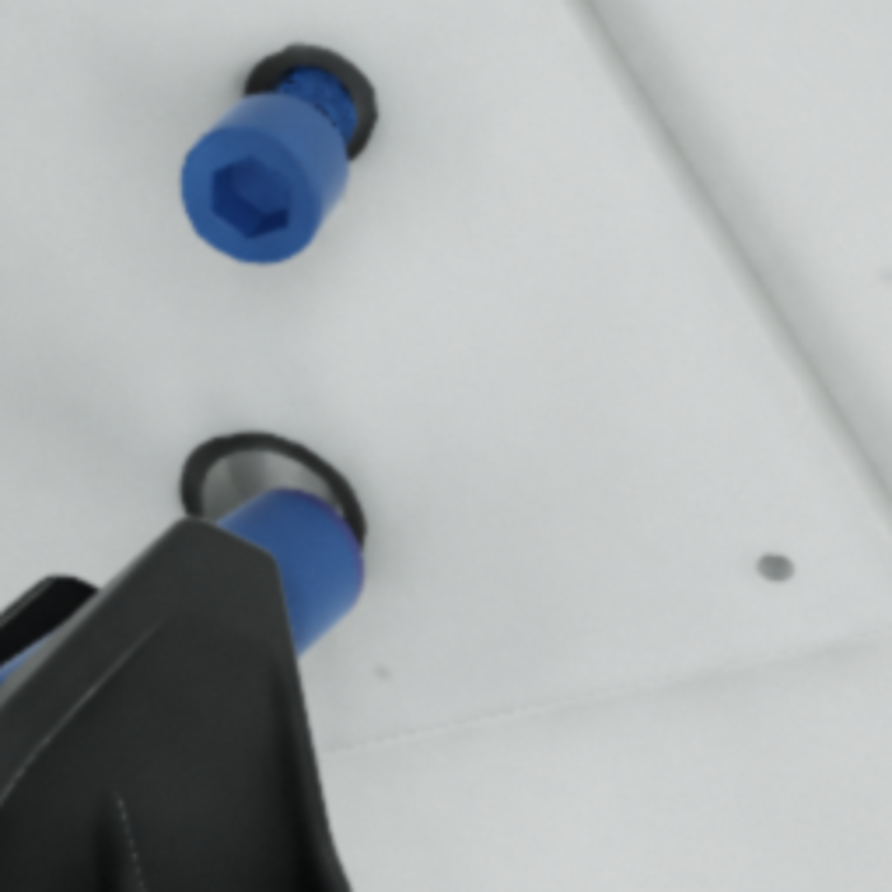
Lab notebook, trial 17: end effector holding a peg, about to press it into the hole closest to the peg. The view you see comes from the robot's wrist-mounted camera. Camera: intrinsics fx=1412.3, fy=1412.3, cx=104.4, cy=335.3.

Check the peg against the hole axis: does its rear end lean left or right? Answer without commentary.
left

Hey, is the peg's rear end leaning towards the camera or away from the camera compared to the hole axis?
towards
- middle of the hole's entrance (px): (271, 513)
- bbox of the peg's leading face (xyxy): [235, 486, 366, 625]
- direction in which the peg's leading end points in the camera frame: [0.57, -0.23, 0.79]
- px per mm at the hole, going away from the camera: 6.5
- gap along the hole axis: 5.2 mm
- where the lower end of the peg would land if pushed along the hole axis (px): (313, 527)
